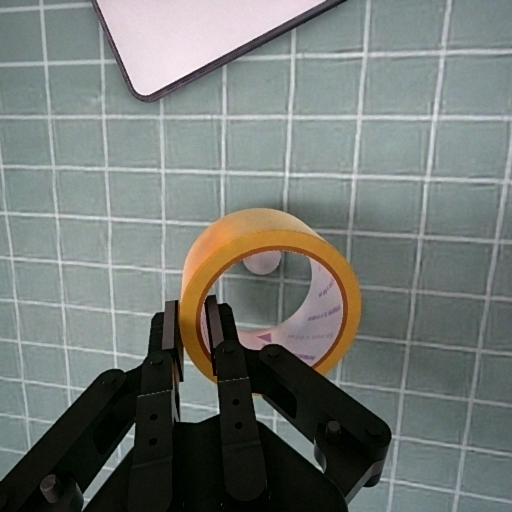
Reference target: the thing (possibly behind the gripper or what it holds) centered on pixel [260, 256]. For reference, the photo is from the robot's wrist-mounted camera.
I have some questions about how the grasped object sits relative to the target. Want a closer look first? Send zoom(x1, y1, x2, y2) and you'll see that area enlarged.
zoom(120, 130, 380, 390)
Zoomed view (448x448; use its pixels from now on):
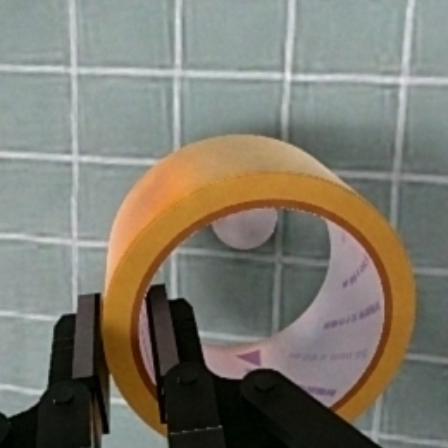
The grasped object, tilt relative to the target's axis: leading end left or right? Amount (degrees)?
19° left
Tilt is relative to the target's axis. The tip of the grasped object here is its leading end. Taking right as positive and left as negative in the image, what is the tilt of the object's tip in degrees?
-19°
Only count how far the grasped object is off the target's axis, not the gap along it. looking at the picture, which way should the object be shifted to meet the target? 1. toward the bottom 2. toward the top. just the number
2
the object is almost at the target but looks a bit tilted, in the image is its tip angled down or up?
its tip is angled up.
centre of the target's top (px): (242,217)
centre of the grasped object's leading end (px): (235,258)
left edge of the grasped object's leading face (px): (108,269)
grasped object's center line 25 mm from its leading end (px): (247,286)
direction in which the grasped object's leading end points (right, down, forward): [-0.16, -0.31, 0.94]
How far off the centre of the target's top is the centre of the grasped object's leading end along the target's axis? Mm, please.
Can't tell exactly when looking along the axis: about 26 to 54 mm. A side view would help.
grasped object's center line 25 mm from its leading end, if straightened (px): (222,276)
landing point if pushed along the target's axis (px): (249,239)
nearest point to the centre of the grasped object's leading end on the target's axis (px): (227,233)
